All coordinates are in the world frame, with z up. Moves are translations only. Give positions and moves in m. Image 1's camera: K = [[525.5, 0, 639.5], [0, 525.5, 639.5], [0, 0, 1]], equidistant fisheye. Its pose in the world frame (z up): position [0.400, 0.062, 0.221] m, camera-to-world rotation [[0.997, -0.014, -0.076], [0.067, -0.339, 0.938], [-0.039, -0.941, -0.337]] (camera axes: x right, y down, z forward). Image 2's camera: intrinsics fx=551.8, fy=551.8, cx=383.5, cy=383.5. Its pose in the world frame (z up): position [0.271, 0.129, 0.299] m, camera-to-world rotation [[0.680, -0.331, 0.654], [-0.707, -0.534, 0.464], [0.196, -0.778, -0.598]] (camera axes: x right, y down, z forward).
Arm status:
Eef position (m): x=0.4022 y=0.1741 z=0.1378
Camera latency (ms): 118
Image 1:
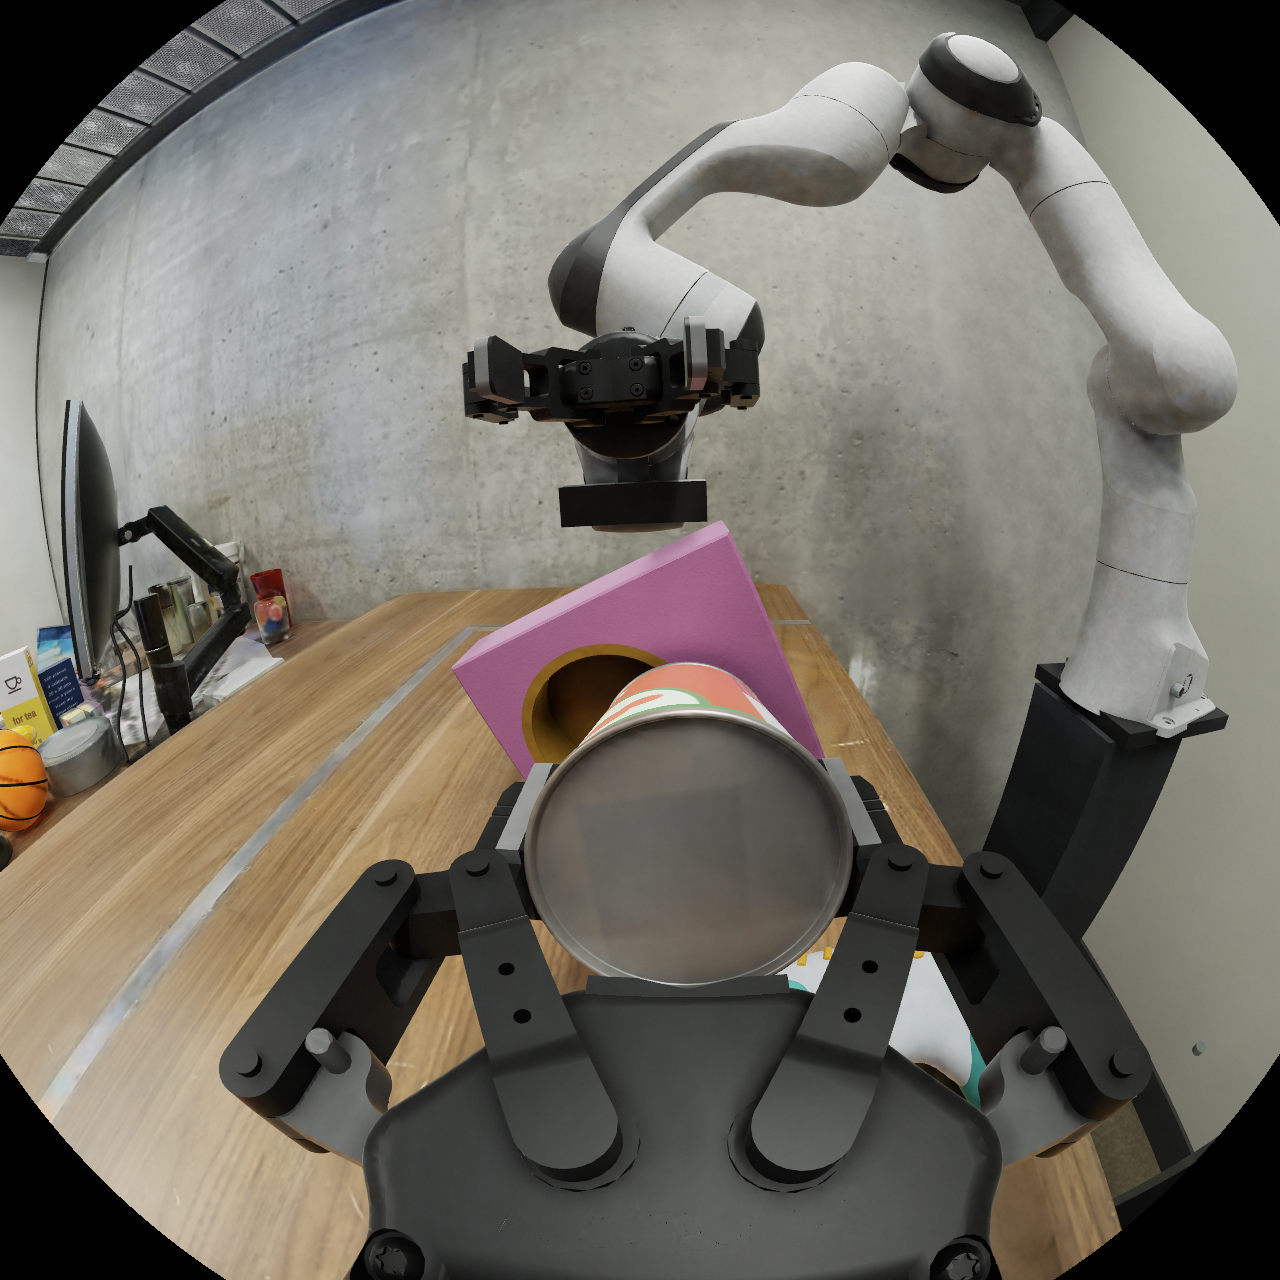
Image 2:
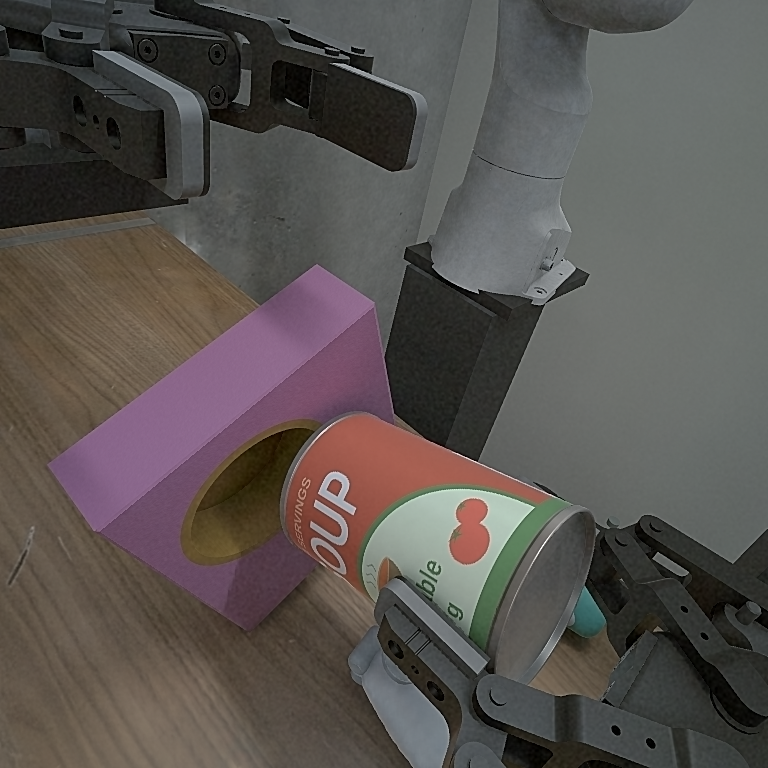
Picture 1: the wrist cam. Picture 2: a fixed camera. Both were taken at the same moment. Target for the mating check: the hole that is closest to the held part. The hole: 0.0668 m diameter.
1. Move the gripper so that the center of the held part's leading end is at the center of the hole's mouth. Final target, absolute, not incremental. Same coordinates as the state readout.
x=0.3720 y=0.1885 z=0.1373
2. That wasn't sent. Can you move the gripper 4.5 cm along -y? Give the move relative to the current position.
x=0.0000 y=-0.0450 z=0.0000
